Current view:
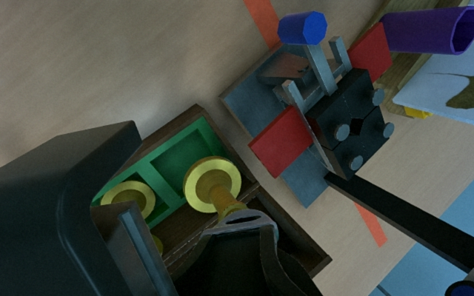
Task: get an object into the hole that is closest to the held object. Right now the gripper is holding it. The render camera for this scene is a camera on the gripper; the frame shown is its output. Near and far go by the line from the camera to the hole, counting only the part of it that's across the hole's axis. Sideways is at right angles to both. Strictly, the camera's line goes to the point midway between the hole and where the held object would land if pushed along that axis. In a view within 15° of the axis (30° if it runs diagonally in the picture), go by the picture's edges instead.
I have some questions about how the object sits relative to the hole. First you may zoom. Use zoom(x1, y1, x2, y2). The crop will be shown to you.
zoom(110, 90, 270, 250)
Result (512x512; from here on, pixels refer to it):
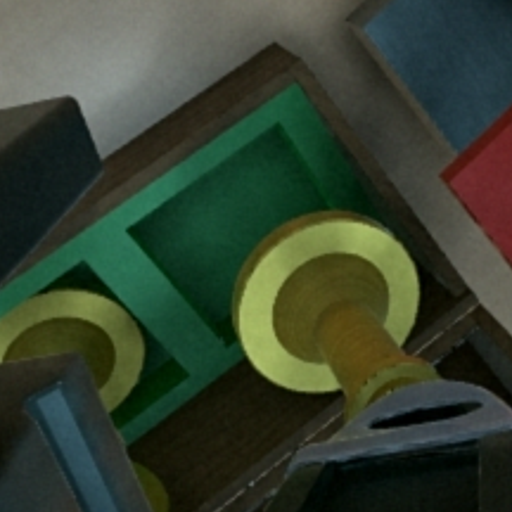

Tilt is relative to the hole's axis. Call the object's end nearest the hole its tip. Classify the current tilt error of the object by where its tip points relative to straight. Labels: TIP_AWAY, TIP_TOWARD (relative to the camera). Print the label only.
TIP_AWAY

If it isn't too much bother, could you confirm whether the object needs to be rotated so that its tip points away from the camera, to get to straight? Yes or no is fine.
No

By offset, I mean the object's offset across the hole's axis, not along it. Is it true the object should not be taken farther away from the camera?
Yes

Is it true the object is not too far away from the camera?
No

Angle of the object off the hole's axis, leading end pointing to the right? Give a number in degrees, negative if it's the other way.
3

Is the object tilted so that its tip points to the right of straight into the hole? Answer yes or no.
yes

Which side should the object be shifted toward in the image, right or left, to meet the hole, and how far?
Left, 5 mm
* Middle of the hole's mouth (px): [251, 238]
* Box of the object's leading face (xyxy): [231, 209, 410, 379]
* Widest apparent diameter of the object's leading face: 188 px
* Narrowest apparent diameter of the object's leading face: 160 px
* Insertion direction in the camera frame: [-0.44, -0.35, 0.83]
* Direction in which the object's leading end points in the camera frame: [-0.36, -0.30, 0.88]
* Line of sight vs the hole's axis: 30°
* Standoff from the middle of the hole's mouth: 33 mm
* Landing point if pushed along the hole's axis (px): [275, 235]
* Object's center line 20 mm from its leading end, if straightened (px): [361, 343]
